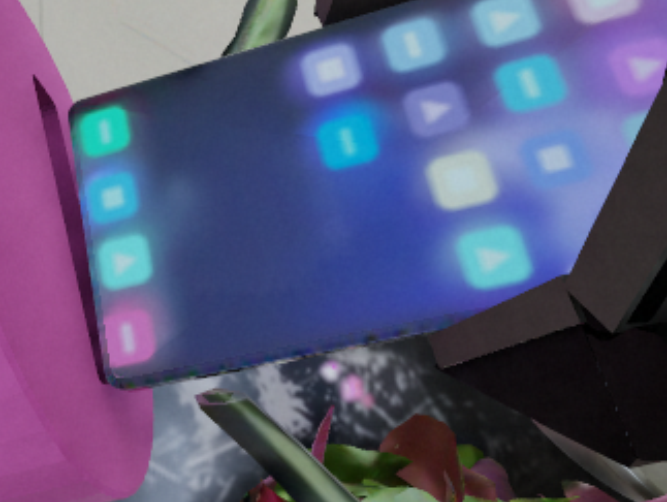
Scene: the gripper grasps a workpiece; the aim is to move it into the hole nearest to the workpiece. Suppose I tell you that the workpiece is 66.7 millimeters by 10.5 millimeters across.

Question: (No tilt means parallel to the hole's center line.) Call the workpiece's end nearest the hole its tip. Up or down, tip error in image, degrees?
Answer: Up 3°

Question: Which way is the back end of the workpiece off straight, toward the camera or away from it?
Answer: Toward the camera, by 3°.

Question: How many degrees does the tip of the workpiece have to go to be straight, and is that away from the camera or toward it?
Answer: 3°, toward the camera

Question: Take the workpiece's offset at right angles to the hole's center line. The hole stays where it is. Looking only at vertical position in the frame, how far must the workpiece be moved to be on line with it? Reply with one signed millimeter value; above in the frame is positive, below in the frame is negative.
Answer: +4 mm
